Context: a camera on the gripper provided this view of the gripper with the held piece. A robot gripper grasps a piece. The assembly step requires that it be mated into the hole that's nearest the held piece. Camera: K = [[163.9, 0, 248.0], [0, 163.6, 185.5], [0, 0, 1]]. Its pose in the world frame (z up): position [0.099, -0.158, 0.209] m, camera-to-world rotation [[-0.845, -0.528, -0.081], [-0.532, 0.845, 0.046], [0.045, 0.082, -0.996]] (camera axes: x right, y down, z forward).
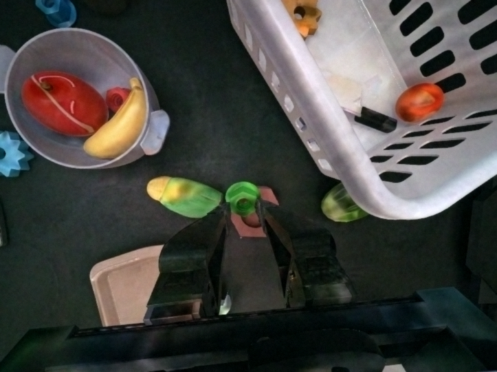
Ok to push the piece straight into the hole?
No. Swing the piece's tail end 21° up in the image, pivoting on its leading end. Shift the piece 14.1 mm right and 21.1 mm down in the image. Then slide it straight in.
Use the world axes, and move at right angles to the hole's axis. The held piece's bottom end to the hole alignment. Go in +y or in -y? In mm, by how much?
+y, 10.3 mm
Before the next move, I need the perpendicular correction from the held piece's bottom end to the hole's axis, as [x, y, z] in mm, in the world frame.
[-23.2, 10.3, 0.0]
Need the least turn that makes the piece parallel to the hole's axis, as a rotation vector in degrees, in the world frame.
[17, 13, 0]
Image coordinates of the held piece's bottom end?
[243, 197]
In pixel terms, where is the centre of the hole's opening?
[255, 212]
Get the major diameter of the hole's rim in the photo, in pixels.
31 px
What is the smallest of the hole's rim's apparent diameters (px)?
30 px
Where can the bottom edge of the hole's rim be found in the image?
[255, 227]
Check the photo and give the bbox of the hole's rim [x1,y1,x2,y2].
[240, 197, 271, 227]
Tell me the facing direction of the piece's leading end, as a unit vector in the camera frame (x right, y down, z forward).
[-0.07, -0.44, 0.90]
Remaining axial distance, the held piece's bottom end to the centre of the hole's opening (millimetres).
Unclear from nearly end-on: roughly 7 to 26 mm. A side view would settle it.
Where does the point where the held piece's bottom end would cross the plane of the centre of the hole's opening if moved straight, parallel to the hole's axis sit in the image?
[242, 194]
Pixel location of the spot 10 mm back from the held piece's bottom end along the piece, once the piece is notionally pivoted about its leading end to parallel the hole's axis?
[243, 199]
